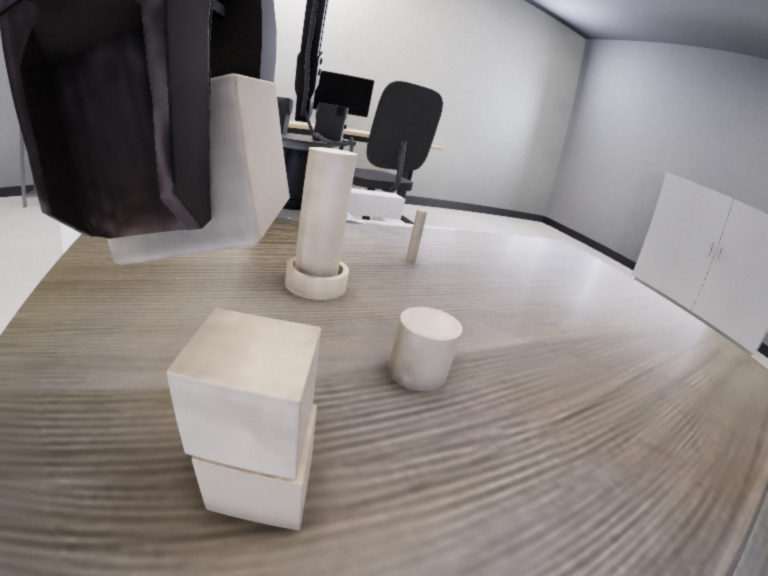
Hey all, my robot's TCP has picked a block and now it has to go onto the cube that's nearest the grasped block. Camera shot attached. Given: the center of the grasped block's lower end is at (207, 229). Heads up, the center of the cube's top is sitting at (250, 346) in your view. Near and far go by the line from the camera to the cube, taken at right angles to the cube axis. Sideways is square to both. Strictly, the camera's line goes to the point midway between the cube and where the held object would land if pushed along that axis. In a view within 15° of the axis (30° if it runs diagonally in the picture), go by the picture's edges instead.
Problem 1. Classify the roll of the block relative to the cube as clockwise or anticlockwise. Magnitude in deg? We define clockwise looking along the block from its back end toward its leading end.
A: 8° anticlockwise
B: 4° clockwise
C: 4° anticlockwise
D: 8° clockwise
C
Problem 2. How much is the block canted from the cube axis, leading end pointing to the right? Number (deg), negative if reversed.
+15
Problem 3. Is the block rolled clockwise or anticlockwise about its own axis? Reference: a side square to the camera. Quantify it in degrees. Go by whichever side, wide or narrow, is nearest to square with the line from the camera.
Clockwise, 26°
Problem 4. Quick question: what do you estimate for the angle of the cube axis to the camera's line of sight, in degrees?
54°
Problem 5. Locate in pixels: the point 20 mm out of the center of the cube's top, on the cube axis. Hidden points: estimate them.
(251, 267)
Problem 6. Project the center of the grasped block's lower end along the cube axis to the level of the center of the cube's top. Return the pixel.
(210, 341)
